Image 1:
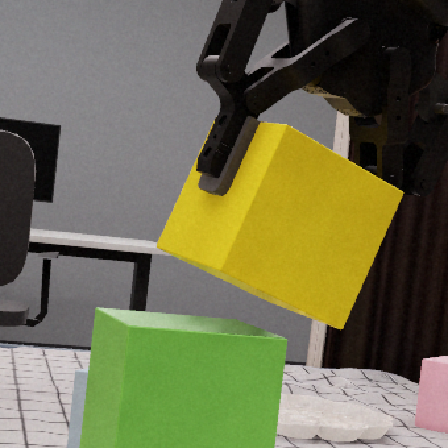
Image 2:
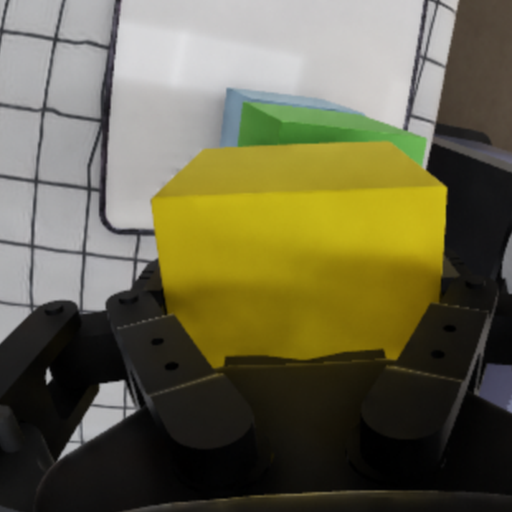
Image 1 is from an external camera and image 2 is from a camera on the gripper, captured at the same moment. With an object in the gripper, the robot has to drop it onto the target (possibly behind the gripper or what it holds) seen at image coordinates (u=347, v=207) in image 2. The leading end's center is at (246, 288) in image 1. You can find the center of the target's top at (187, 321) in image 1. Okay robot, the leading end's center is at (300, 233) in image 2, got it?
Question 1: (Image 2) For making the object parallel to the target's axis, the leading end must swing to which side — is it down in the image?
No
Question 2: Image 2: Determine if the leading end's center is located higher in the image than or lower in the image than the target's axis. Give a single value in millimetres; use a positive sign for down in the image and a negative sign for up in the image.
1.0
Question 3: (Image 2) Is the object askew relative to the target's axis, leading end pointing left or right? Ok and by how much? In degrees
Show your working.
Leading end at (300, 233)
50 mm back along its center line: (303, 290)
If it were straight, that would be at (356, 293)
The difference has a component of 50.5 px left
At about 3.17 px/mm, that's 50.5 / 3.17 = 15.9 mm
Its rear end leans asin(15.9 / 50) = 19° that way, so its leading end points right
Final answer: Right, 19°
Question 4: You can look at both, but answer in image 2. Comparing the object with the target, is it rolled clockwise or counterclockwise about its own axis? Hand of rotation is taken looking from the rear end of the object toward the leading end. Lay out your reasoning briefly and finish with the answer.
Across its leading end, its midline runs from (210, 236) to (389, 229)
Matched to the target, that would run from (210, 221) to (387, 243)
So it's rolled about 10° counterclockwise
Final answer: Counterclockwise
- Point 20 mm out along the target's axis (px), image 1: (192, 278)
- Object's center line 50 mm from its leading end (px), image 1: (290, 191)
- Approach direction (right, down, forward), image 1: [-0.11, 0.99, 0.03]
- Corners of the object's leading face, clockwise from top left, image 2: (202, 148), (390, 140), (387, 307), (219, 315)
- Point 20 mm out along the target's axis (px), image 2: (368, 223)
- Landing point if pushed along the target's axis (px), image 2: (286, 218)
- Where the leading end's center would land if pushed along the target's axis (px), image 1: (242, 324)
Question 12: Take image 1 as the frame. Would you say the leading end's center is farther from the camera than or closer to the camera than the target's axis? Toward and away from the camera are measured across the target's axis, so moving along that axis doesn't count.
Farther
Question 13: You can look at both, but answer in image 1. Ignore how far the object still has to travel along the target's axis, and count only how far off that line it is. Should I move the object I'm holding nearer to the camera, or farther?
I should move it nearer.
